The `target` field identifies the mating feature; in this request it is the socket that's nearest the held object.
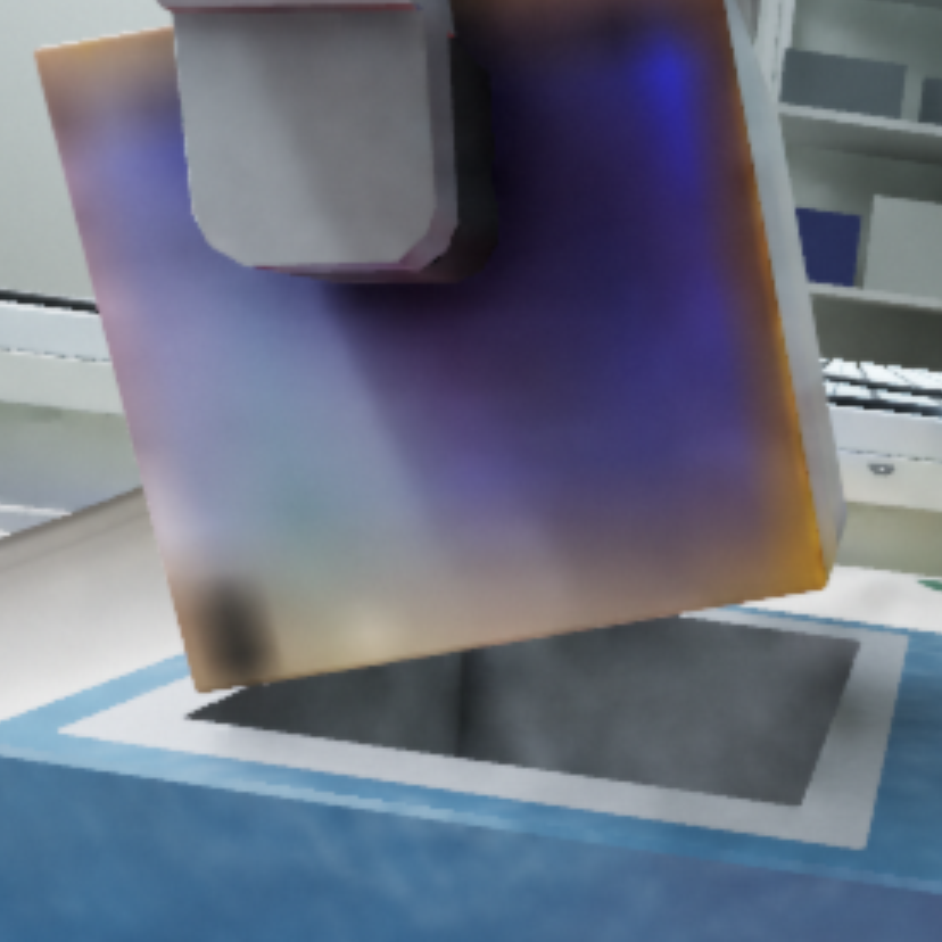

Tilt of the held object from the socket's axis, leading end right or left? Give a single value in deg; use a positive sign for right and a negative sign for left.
15
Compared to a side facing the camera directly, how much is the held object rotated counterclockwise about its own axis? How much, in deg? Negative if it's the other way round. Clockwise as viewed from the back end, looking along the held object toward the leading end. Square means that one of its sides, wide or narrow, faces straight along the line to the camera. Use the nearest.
-16
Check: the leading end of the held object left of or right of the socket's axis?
Left
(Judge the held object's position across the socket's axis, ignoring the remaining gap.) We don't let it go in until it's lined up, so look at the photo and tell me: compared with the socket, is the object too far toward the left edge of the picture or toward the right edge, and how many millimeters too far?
Toward the left edge, 0.6 mm
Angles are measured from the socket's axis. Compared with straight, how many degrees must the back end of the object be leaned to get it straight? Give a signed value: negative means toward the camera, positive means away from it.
-7°
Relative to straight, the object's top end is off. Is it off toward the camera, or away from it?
away
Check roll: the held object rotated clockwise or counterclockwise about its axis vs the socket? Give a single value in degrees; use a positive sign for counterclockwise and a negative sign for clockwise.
4
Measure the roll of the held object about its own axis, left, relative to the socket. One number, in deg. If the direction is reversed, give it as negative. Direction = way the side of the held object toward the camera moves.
-4
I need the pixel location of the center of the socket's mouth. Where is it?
(594, 670)
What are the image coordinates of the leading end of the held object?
(595, 587)
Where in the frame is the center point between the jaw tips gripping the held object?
(515, 319)
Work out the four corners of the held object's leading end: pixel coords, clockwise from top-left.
(192, 696), (450, 585), (848, 518), (828, 590)
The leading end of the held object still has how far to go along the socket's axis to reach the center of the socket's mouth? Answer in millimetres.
10.6 mm
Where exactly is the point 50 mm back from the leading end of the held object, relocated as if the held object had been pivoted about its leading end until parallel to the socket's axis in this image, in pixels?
(630, 149)
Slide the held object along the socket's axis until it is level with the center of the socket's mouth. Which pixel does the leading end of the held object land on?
(588, 673)
